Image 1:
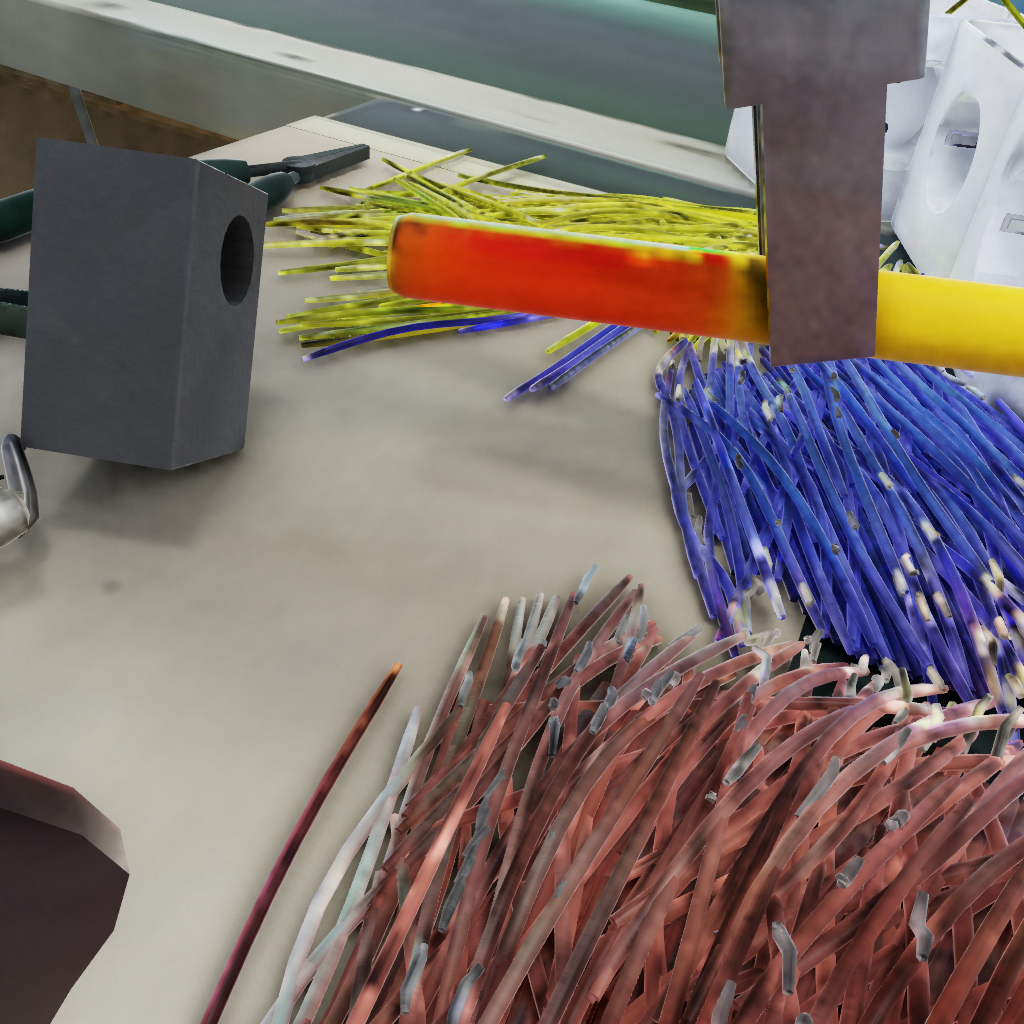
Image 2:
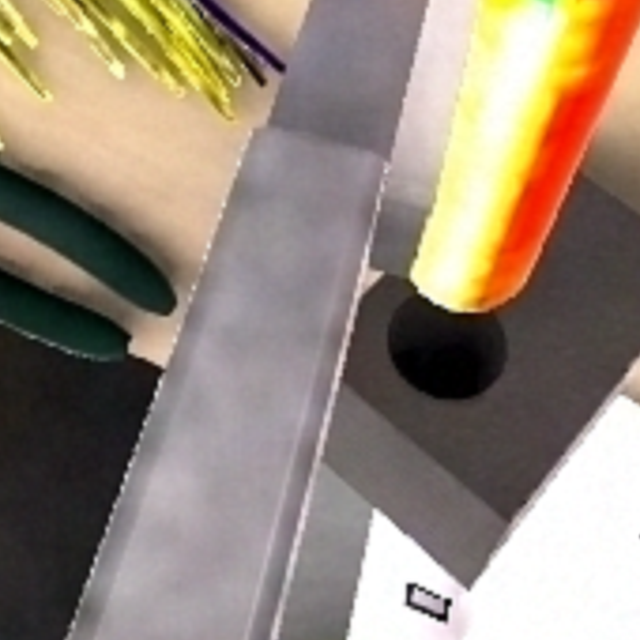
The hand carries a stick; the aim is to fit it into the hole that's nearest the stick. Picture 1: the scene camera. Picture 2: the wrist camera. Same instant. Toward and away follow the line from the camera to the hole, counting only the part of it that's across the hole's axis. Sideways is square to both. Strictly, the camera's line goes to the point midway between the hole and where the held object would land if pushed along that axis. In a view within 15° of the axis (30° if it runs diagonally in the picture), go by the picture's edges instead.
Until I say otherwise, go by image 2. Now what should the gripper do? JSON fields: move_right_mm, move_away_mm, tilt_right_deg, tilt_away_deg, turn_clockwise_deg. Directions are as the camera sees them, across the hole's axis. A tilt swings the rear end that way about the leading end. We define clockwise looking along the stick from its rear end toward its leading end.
{"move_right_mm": 1.9, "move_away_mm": 5.7, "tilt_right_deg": 0, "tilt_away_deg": 1, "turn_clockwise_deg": 0}
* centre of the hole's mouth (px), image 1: (237, 261)
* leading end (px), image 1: (395, 254)
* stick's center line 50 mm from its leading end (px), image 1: (637, 284)
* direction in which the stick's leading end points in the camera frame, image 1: [-0.99, -0.14, 0.07]
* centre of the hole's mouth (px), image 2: (447, 342)
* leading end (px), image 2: (462, 258)
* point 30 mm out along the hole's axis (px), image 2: (484, 240)
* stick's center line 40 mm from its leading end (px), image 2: (528, 69)
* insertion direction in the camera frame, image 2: [-0.10, 0.63, 0.77]
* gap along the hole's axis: 33 mm
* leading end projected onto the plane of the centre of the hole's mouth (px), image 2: (424, 370)
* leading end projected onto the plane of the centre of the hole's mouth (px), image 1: (240, 231)
